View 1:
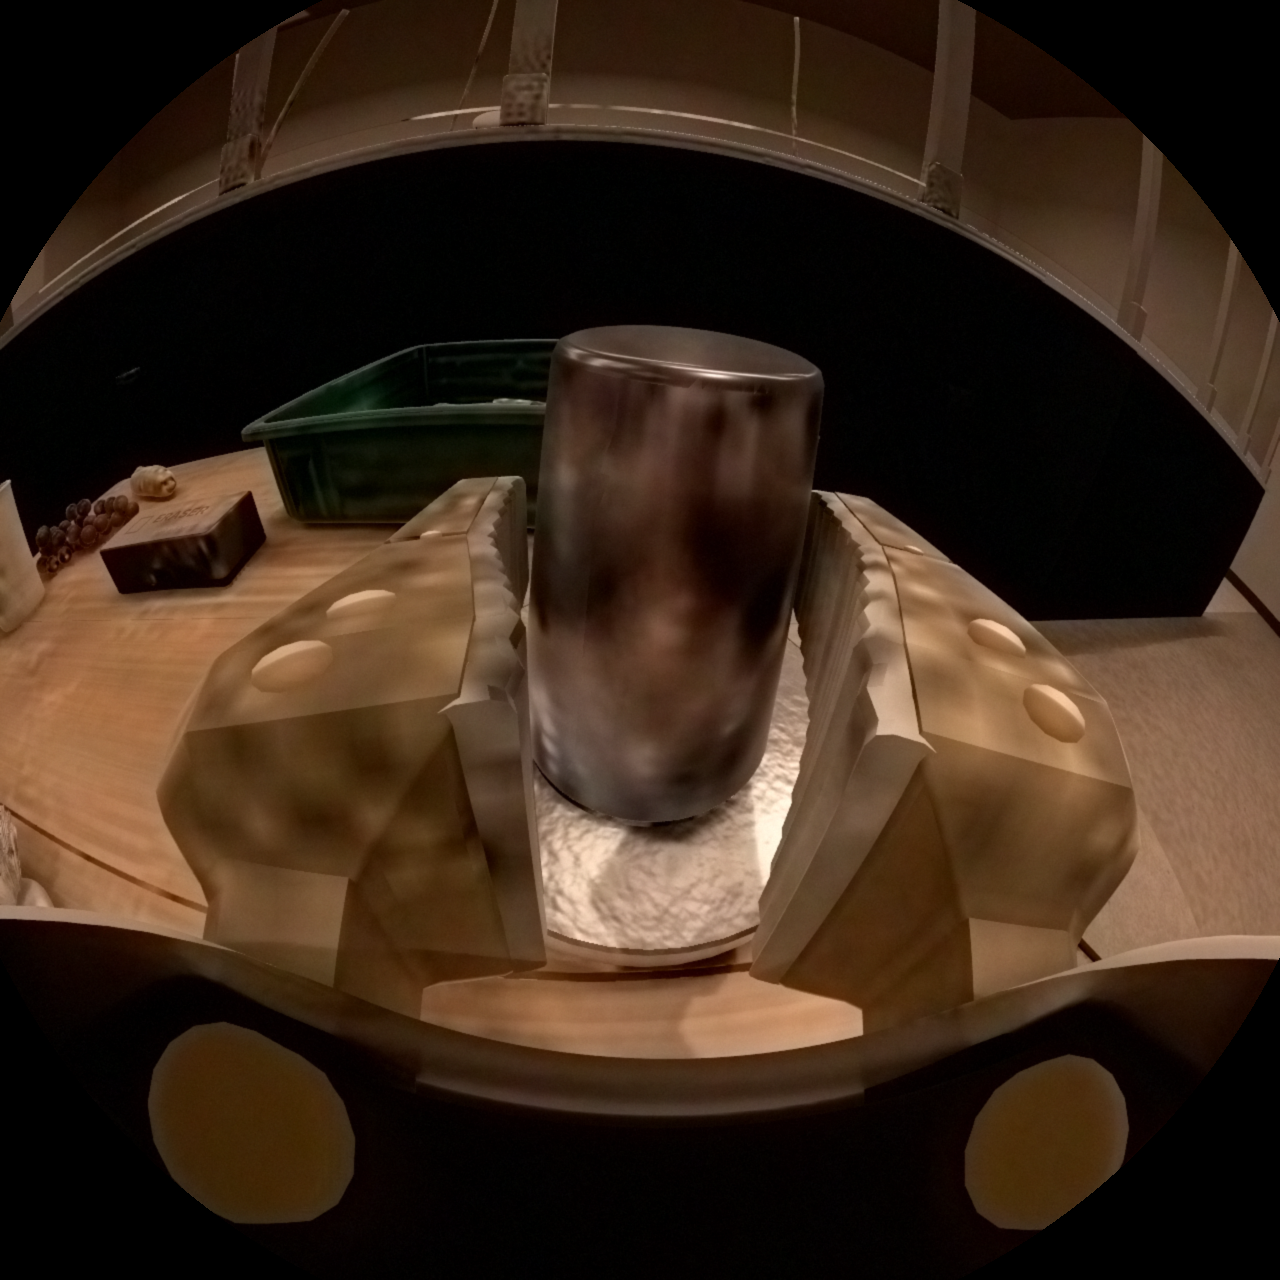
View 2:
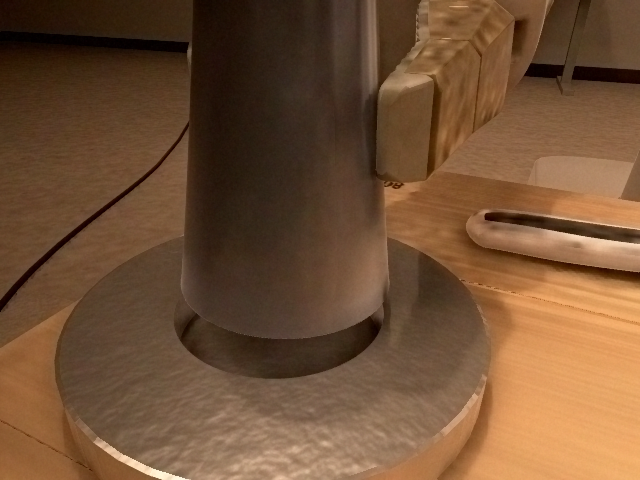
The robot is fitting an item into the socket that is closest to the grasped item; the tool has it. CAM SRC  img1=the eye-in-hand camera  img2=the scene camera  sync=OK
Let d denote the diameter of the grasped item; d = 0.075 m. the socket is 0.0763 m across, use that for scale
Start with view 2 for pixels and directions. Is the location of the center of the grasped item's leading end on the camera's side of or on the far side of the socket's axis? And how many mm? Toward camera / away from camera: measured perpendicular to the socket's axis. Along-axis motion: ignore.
far side, 3.4 mm
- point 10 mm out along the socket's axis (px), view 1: (647, 700)
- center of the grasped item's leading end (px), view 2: (286, 275)
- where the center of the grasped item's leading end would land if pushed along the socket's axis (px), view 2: (286, 299)
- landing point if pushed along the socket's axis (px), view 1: (643, 731)

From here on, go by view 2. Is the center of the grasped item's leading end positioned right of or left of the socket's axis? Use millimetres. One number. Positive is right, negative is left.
2.5
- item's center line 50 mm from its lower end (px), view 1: (663, 576)
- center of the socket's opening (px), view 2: (280, 304)

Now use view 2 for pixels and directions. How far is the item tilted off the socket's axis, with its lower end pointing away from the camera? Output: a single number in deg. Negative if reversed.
-1

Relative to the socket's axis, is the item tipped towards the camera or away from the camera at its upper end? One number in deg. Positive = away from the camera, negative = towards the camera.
1
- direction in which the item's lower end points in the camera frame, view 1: [-0.07, 0.72, 0.69]
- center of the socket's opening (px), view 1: (644, 720)
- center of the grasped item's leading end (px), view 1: (646, 710)
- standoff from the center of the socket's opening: 10.3 mm
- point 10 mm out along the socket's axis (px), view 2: (279, 281)
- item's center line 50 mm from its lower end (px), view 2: (287, 141)

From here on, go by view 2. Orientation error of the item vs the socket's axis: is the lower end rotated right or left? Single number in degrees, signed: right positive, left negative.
-1

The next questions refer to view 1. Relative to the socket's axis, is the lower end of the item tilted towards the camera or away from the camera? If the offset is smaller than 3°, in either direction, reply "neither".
neither

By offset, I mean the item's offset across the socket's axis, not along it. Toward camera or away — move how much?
4.3 mm away from the camera.
